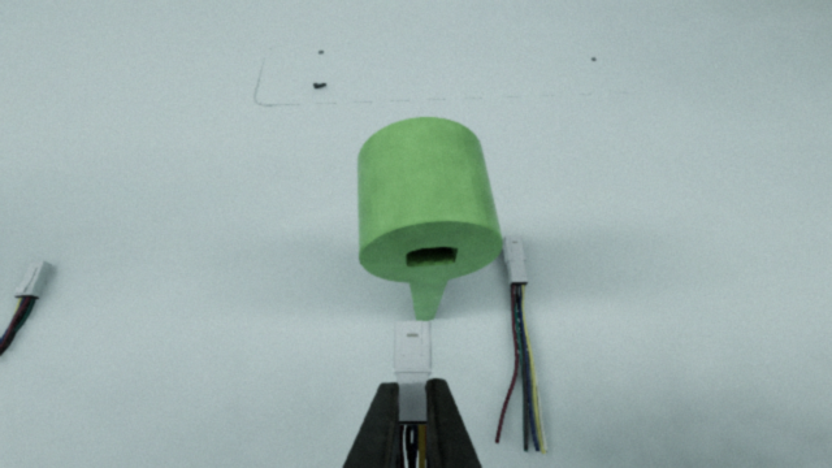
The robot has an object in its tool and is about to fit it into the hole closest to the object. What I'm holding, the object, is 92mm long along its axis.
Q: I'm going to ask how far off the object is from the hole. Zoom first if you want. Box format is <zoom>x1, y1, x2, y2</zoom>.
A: <zoom>240, 128, 580, 468</zoom>
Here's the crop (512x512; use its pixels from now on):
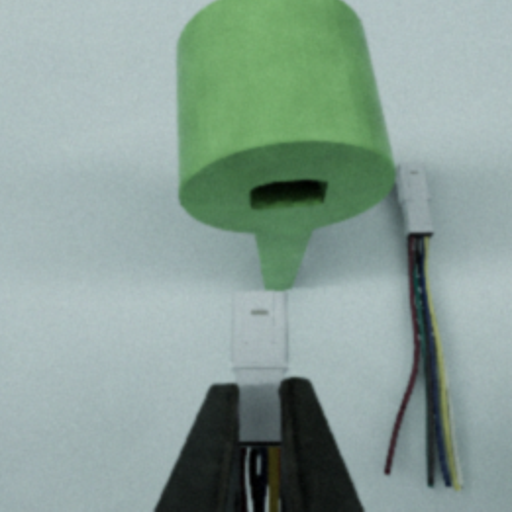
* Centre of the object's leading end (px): [260, 295]
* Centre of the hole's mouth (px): [288, 195]
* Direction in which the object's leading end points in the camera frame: [0.04, -0.88, 0.48]
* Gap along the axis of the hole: 20.1 mm
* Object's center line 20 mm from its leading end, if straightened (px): [269, 403]
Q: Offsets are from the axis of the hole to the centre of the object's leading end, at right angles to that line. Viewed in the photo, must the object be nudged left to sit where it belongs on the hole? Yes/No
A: No
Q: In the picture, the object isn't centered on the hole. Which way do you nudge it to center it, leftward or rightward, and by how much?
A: Rightward, 7.9 mm
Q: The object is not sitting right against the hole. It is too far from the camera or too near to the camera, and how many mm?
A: Too far from the camera, by 2.3 mm.
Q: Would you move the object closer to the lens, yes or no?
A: Yes
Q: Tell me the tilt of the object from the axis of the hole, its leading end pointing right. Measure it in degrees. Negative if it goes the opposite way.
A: +7
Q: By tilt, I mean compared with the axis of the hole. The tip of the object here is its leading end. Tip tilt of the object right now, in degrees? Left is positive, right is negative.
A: -7°
